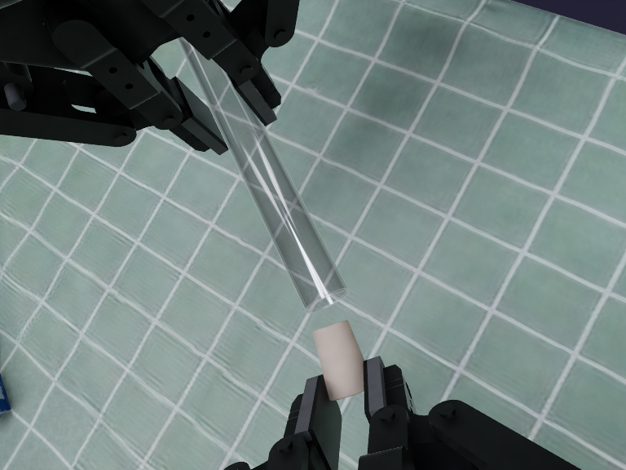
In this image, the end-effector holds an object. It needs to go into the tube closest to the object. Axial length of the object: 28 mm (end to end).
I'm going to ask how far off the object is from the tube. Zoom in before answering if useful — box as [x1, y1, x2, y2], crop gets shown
[240, 250, 420, 430]
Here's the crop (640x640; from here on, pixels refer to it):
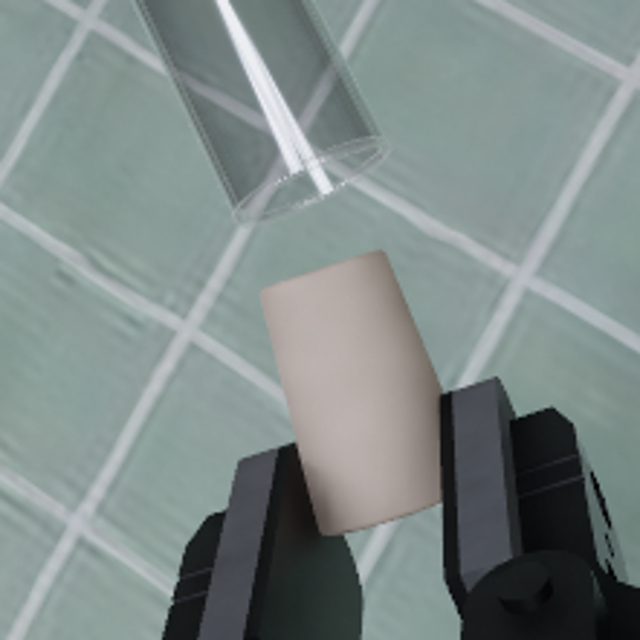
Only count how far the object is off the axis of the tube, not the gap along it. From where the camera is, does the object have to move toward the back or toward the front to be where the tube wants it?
front
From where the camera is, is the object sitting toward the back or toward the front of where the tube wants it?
back
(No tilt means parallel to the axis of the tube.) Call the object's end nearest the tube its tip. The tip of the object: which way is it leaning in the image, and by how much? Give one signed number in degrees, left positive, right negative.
-8°
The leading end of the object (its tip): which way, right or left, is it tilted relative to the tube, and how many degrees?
Right, 8°
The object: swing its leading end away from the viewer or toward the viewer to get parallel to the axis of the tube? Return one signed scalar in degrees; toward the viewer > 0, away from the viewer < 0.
-7
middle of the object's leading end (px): (321, 269)
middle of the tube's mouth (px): (315, 187)
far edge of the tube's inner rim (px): (321, 201)
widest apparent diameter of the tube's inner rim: 152 px
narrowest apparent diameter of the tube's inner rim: 31 px
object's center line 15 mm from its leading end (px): (363, 396)
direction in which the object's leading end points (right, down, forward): [-0.31, -0.93, 0.21]
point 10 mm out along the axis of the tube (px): (354, 267)
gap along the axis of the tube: 0.7 cm
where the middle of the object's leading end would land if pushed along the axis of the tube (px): (293, 213)
